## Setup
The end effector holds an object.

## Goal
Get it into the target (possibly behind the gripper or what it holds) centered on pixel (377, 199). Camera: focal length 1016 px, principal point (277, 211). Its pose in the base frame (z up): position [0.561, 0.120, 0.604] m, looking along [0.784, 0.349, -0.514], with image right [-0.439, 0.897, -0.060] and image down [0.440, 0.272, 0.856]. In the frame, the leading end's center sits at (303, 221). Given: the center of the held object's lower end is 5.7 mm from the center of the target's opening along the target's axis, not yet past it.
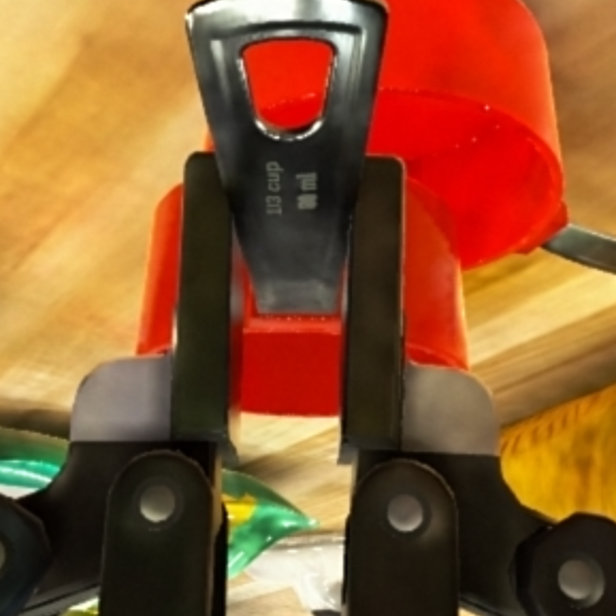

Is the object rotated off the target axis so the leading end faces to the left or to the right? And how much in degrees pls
Left, 1 degree
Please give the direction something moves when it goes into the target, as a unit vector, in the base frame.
[0.00, 0.00, -1.00]
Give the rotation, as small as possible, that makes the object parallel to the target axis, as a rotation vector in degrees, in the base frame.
[4, -5, 0]
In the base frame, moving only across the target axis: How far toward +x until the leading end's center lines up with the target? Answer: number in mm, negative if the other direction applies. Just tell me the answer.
-6.9
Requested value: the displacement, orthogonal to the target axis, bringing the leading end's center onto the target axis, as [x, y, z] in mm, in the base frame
[-6.9, 13.0, 0.0]
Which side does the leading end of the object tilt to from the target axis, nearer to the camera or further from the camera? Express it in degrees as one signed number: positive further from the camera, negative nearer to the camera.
-7
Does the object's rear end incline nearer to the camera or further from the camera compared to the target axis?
Further
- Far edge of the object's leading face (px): (305, 274)
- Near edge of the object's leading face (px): (300, 152)
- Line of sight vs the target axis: 58 degrees
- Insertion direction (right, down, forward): [0.06, -0.86, 0.51]
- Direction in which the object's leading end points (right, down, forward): [0.03, -0.91, 0.41]
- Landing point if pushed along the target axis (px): (304, 197)
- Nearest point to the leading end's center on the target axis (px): (377, 223)
